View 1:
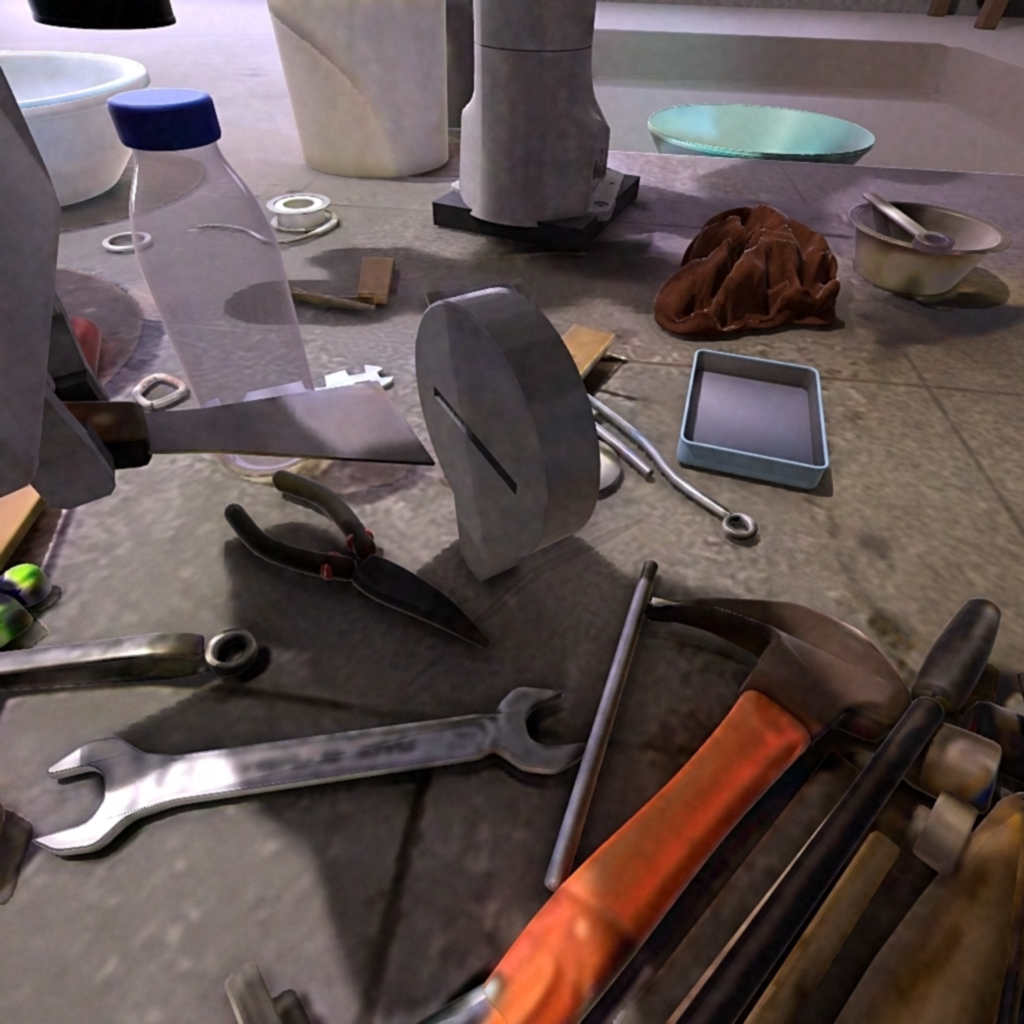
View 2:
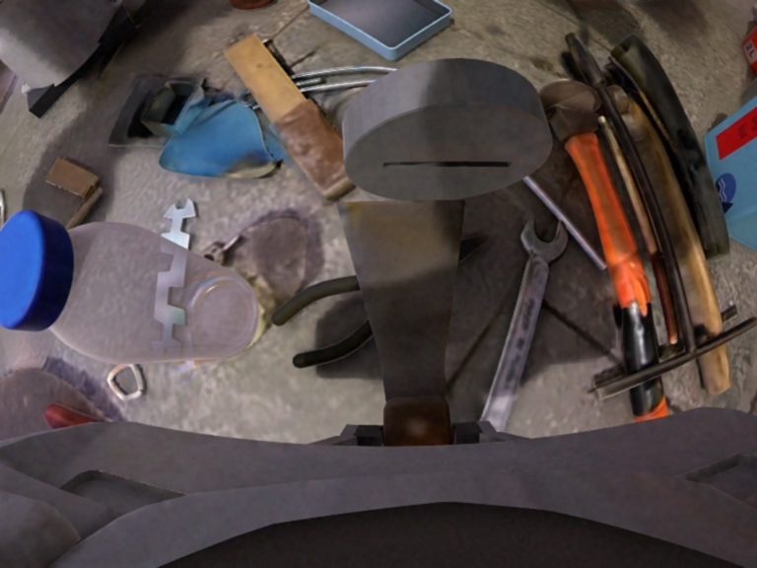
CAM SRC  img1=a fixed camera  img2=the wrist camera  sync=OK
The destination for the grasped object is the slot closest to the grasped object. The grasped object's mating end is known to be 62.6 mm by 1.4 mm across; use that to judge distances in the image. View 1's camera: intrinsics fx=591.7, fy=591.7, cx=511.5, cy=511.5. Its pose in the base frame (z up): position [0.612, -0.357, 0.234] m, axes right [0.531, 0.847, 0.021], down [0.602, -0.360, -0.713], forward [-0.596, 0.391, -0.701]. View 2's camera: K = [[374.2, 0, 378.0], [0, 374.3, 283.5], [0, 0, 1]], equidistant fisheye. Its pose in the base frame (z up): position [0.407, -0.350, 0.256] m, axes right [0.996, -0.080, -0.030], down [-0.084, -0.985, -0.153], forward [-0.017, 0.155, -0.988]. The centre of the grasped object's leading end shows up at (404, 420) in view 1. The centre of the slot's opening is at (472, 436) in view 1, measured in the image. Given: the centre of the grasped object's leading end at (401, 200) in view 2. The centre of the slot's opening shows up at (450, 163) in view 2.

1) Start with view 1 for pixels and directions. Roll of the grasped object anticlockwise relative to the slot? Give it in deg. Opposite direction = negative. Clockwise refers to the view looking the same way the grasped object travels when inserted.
3
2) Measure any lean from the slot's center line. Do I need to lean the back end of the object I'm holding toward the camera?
No.
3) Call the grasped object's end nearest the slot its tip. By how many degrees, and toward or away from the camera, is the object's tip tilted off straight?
8 degrees, away from the camera.
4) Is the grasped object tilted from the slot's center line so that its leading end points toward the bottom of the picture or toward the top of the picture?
Down
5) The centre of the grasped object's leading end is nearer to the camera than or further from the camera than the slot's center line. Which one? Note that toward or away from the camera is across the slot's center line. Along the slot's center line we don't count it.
Further
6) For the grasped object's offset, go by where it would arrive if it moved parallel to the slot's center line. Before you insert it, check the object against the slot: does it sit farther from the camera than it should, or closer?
Farther
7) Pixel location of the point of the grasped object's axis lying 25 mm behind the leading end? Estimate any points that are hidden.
(346, 423)
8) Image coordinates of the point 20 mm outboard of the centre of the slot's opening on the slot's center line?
(427, 452)
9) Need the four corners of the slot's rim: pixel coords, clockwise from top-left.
(433, 385), (517, 484), (515, 495), (434, 396)
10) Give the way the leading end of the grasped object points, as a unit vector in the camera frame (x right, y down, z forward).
[0.83, -0.13, 0.55]
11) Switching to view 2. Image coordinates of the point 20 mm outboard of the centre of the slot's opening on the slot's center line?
(455, 200)
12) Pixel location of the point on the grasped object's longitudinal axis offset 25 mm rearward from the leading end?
(405, 245)
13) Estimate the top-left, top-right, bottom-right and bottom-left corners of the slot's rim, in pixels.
(383, 162), (513, 162), (509, 167), (382, 168)
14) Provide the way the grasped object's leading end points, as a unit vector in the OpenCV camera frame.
[-0.04, -0.91, 0.42]
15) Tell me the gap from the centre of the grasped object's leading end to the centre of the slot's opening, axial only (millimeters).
18 mm
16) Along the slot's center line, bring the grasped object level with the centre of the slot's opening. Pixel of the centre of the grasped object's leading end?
(397, 168)
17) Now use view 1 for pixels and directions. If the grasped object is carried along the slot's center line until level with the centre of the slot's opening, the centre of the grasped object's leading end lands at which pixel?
(442, 407)
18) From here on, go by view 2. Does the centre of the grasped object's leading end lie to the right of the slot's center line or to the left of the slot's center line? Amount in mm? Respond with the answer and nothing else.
Left, 26 mm
